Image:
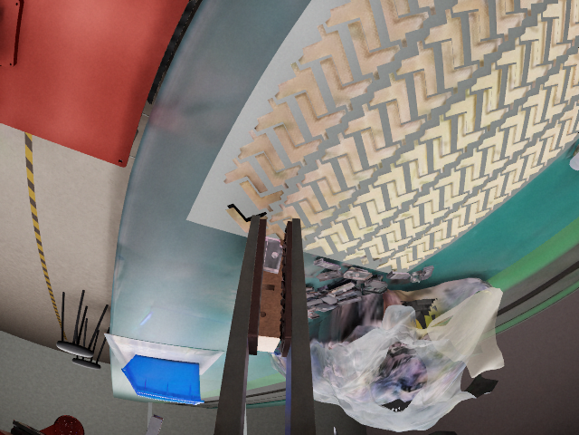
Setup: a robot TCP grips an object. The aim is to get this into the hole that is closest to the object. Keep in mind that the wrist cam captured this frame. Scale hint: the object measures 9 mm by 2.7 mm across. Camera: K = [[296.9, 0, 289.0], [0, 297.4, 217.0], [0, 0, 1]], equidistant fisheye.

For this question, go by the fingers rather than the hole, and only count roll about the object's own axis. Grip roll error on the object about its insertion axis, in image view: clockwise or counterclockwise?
clockwise
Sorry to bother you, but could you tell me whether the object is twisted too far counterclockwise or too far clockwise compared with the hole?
Clockwise
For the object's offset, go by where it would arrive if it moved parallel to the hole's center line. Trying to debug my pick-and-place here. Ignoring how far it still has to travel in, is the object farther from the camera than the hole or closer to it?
Farther
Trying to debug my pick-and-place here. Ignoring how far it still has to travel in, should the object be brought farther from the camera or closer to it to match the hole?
Closer
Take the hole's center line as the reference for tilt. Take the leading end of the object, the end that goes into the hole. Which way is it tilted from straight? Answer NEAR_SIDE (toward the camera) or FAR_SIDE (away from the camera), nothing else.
NEAR_SIDE
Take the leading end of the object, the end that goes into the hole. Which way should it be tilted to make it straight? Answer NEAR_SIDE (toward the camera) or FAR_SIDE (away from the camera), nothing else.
FAR_SIDE
